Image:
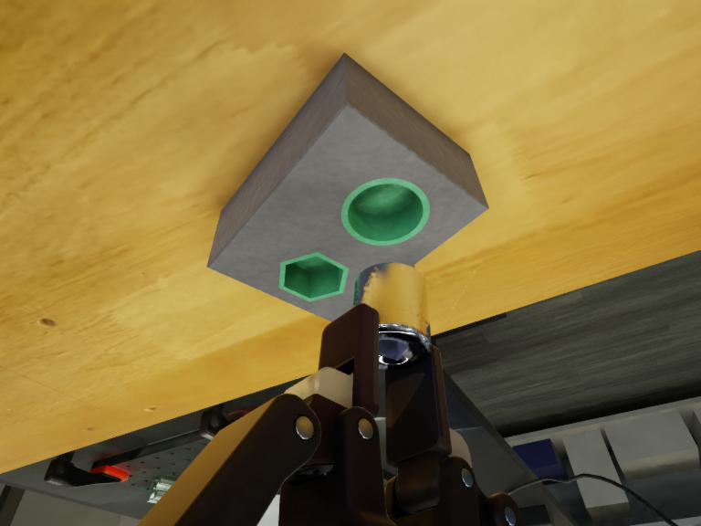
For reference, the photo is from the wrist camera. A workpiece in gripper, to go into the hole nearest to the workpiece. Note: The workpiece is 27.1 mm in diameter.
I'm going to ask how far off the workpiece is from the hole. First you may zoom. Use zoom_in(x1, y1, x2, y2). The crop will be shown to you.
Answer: zoom_in(260, 130, 510, 380)
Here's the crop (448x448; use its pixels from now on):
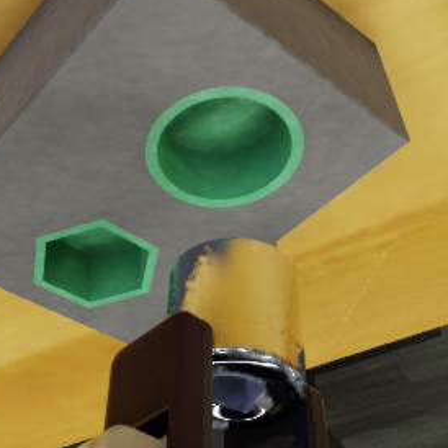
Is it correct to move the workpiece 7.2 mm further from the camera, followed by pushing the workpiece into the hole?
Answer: Not yet. That move goes the wrong way. Swing the workpiece's rear end 6° to the right, pivoting on its leading end. Move the workpiece 7.2 mm nearer to the camera. Then slide it straight in.
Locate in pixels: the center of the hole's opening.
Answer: (224, 151)
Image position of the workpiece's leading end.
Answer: (234, 280)
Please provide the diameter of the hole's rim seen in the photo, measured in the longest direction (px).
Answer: 136 px
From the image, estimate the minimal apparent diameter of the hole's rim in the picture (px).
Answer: 101 px
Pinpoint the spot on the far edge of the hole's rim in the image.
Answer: (229, 199)
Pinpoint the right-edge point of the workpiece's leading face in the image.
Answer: (300, 278)
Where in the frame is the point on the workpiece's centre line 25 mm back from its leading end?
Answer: (232, 382)
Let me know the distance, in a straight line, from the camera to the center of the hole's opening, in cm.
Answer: 18.6 cm
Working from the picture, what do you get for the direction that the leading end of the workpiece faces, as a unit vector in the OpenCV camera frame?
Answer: [0.08, -0.73, 0.68]
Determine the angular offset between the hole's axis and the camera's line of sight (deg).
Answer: 42°
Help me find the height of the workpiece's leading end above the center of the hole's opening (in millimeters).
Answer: 32.4 mm
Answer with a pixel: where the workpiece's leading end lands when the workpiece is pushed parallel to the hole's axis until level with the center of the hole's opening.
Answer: (222, 174)
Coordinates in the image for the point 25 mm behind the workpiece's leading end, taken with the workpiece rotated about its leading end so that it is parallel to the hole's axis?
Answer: (246, 383)
